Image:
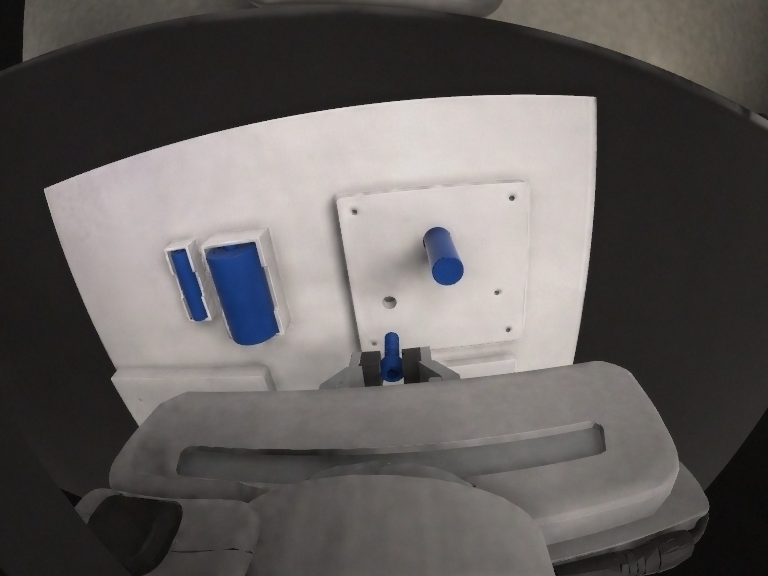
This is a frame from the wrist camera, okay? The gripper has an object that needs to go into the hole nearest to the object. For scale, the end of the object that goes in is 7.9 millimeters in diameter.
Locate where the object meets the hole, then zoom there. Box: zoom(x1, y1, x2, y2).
zoom(320, 260, 440, 380)
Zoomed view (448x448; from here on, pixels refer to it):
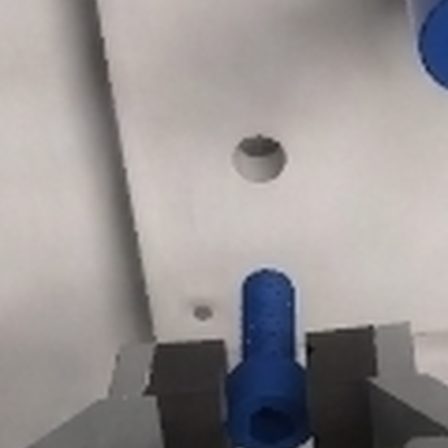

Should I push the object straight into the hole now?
Not yet. Swing the object's rear end 7° towards the camera, pivoting on its leading end. Move the object 1.1 mm left and 3.3 mm towards the camera. Then slide it straight in.

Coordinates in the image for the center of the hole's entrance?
[259, 160]

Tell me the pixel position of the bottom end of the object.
[267, 289]

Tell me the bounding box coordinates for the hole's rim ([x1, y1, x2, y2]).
[232, 137, 285, 183]

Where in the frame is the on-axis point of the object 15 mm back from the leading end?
[268, 360]

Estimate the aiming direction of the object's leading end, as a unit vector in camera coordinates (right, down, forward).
[0.00, -0.57, 0.82]

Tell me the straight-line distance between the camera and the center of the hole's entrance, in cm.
24.3 cm

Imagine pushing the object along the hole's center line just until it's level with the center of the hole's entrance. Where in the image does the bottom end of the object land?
[265, 177]

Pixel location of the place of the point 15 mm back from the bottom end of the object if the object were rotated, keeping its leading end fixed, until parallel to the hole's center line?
[268, 350]
